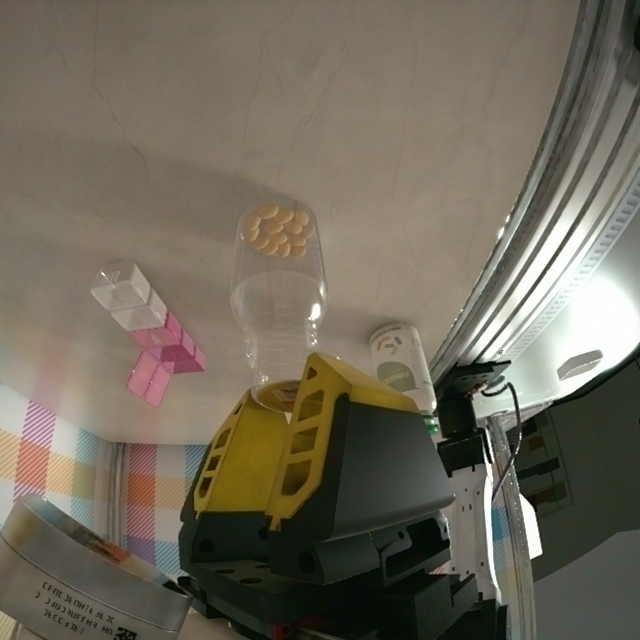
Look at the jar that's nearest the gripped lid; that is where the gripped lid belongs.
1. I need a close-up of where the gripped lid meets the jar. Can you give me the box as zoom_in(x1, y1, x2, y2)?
zoom_in(180, 260, 350, 430)
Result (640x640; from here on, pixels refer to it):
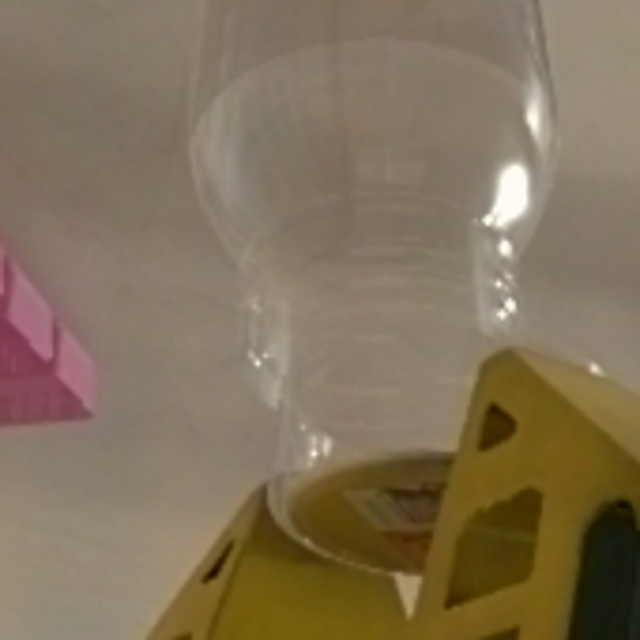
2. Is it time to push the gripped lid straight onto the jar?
Not yet. Tilt the gripped lid's back end 7 degrees right and 2 degrees away from the camera, pivoting on its leading end. Shift the gripped lid 8 mm left and 3 mm away from the camera. Then guide it straight on.
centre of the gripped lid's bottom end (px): (450,405)
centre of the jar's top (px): (382,374)
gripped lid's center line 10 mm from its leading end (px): (445,484)
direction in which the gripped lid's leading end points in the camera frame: [0.03, -0.80, 0.59]
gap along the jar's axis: 6 mm
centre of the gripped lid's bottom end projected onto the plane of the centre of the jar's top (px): (447,359)
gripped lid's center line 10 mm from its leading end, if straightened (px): (456,485)
